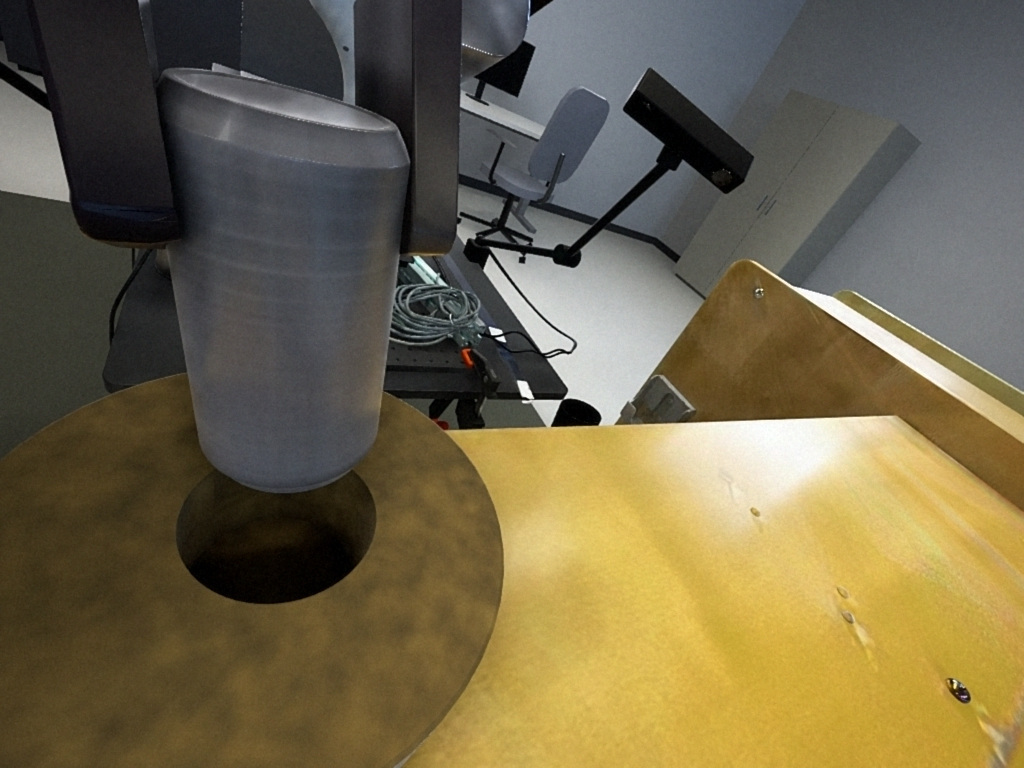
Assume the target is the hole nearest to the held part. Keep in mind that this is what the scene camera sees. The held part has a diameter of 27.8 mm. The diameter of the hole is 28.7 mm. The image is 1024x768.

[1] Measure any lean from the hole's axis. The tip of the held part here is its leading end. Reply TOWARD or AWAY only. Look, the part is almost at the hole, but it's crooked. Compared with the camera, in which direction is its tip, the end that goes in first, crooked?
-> TOWARD
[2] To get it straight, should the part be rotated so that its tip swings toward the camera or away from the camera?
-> Away from the camera
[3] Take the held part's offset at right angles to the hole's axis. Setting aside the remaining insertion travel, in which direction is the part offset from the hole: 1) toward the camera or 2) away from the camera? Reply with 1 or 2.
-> 2
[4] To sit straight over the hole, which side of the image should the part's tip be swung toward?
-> Left
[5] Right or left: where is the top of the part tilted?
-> left
